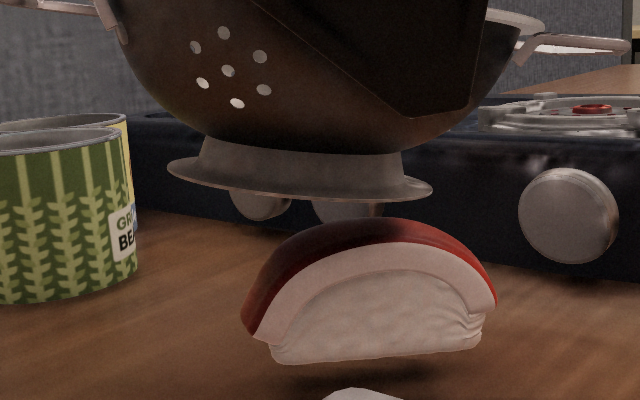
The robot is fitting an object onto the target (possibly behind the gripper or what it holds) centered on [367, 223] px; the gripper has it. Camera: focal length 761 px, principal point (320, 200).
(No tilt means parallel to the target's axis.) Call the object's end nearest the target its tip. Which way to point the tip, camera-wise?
Away from the camera.
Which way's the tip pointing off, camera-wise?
Toward the camera.
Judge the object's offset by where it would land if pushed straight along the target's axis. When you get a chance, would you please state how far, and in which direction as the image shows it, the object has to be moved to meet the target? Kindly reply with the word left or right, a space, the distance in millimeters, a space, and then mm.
right 15.0 mm
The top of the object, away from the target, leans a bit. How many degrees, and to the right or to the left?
9° to the right
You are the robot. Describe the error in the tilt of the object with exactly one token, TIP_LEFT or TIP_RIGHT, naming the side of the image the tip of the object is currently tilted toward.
TIP_LEFT
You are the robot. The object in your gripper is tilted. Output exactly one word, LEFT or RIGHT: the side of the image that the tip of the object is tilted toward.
LEFT
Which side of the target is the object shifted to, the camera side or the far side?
The camera side, 2.0 mm.
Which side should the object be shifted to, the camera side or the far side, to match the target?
The far side, 2.0 mm.
